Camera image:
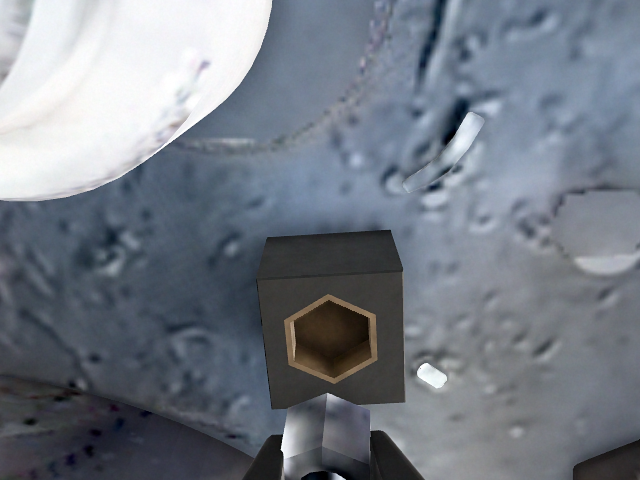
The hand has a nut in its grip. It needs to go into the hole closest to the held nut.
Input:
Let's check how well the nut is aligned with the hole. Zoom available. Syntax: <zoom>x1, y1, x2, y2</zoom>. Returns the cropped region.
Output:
<zoom>140, 160, 460, 480</zoom>
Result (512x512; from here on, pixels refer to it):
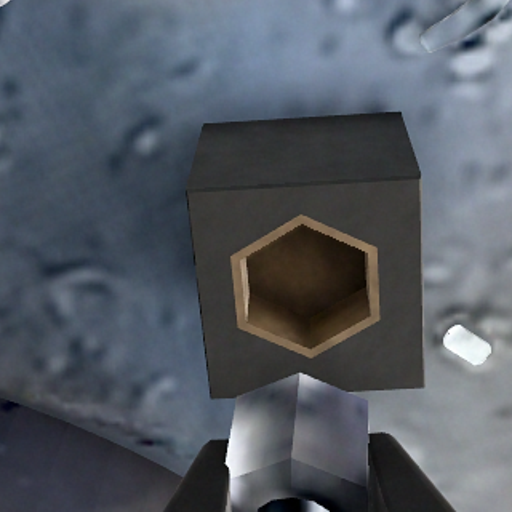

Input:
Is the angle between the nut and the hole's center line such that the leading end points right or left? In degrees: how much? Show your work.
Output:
Leading end at (303, 423)
10 mm back along its center line: (296, 501)
If it were straight, that would be at (304, 487)
The difference has a component of 8.4 px left
At about 9.59 px/mm, that's 8.4 / 9.59 = 0.9 mm
Its tail end leans asin(0.9 / 10) = 5° that way, so its leading end points right
Final answer: right, 5°

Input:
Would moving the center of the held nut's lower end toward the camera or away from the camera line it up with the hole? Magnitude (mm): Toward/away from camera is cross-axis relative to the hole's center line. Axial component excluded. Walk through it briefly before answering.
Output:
Leading end at (303, 423), hole at (306, 288)
Gap along the axis ≈ 16.3 mm
Pushed straight in, it lands at (302, 341)
Its miss has a component of 53.2 px away from the camera
Scale that way ≈ 6.68 px/mm
Offset = 53.2 / 6.68 = 8.0 mm
Final answer: toward, 8.0 mm

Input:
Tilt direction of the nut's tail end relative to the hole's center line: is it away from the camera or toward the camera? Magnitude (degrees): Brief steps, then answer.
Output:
If it were straight, the nut would be seen about 39° from end-on
It's seen about 52° from end-on
Its tail end leans 52 - 39 = 13° away from the camera, so its leading end points toward the camera
Final answer: away, 13°
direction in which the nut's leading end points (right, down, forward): [0.09, -0.55, 0.83]
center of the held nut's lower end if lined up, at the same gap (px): (308, 364)
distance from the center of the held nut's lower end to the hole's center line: 8.0 mm
